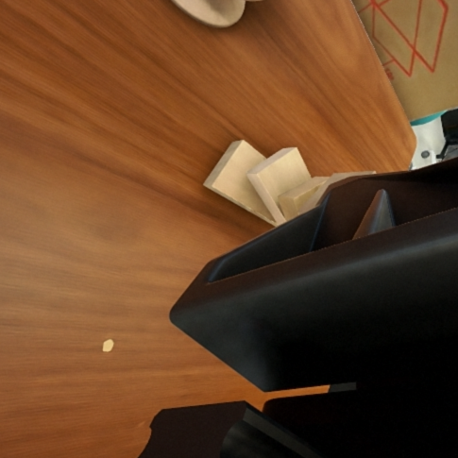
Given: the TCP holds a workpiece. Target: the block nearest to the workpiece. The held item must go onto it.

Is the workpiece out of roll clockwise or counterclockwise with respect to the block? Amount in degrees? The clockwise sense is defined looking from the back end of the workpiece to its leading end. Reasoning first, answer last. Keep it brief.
Across its leading end, its midline runs from (314, 232) to (347, 194)
Matched to the block, that would run from (310, 225) to (350, 200)
So it's rolled about 17° counterclockwise
=> Counterclockwise, 17°
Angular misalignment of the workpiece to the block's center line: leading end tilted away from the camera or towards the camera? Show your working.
If it were straight, the workpiece would be seen about 46° from end-on
It's seen about 39° from end-on
Its back end leans 46 - 39 = 7° towards the camera, so its leading end points away from the camera
=> Away
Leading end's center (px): (331, 212)
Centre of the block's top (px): (322, 211)
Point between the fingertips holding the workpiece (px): (354, 208)
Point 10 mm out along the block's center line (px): (335, 213)
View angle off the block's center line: 44°
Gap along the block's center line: 6.9 mm
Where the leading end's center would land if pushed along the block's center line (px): (322, 210)
